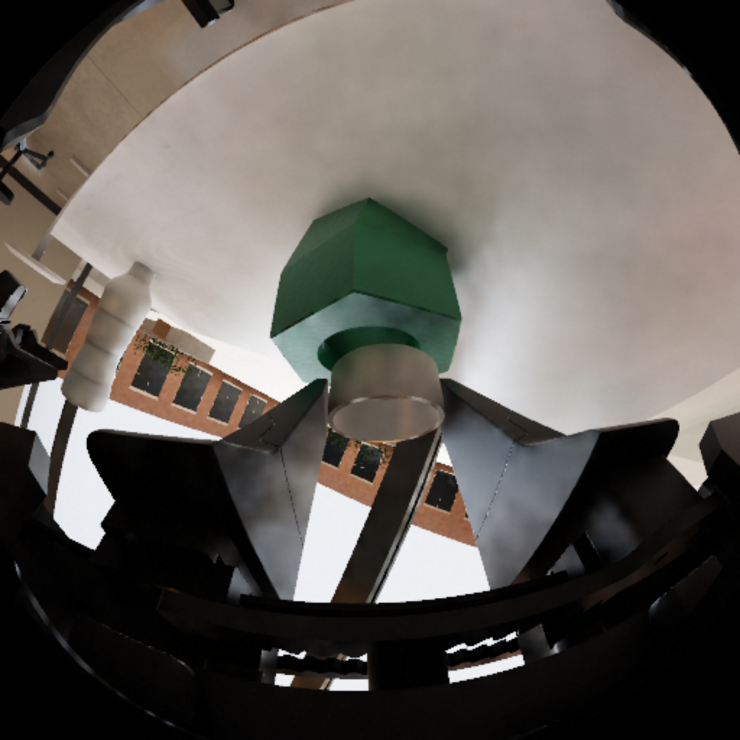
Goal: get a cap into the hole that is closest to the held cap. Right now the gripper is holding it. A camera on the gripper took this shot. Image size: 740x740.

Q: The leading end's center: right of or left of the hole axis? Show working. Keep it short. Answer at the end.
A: Leading end at (384, 372), hole at (369, 356)
Gap along the axis ≈ 9.4 mm
Pushed straight in, it lands at (383, 350)
Its miss has a component of 14.1 px right
Scale that way ≈ 2.64 px/mm
Offset = 14.1 / 2.64 = 5.3 mm
Answer: Right
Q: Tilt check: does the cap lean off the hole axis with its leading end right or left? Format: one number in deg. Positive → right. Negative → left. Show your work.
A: Leading end at (384, 372)
10 mm back along its center line: (385, 397)
If it were straight, that would be at (386, 399)
The difference has a component of 0.7 px left
At about 2.91 px/mm, that's 0.7 / 2.91 = 0.2 mm
Its tail end leans asin(0.2 / 10) = 1° that way, so its leading end points right
Answer: 1
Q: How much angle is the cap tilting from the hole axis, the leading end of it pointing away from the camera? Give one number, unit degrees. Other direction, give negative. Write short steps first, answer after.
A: Leading end at (384, 372)
10 mm back along its center line: (385, 397)
If it were straight, that would be at (386, 399)
The difference has a component of 1.2 px towards the camera
At about 1.05 px/mm, that's 1.2 / 1.05 = 1.1 mm
Its tail end leans asin(1.1 / 10) = 6° that way, so its leading end points away from the camera
Answer: 6
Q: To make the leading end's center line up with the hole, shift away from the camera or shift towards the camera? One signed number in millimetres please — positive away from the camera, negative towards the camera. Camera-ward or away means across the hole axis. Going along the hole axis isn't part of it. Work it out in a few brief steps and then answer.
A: Leading end at (384, 372), hole at (369, 356)
Gap along the axis ≈ 9.4 mm
Pushed straight in, it lands at (383, 350)
Its miss has a component of 5.5 px towards the camera
Scale that way ≈ 1.3 px/mm
Offset = 5.5 / 1.3 = 4.2 mm
Answer: 4.2
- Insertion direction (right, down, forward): [-0.03, -0.89, 0.45]
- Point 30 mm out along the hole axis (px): (372, 432)
